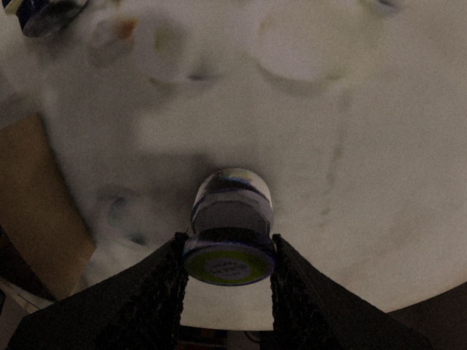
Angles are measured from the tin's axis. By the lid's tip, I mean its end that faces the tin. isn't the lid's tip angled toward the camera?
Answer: yes

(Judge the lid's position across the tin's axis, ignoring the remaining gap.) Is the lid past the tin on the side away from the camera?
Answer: Yes
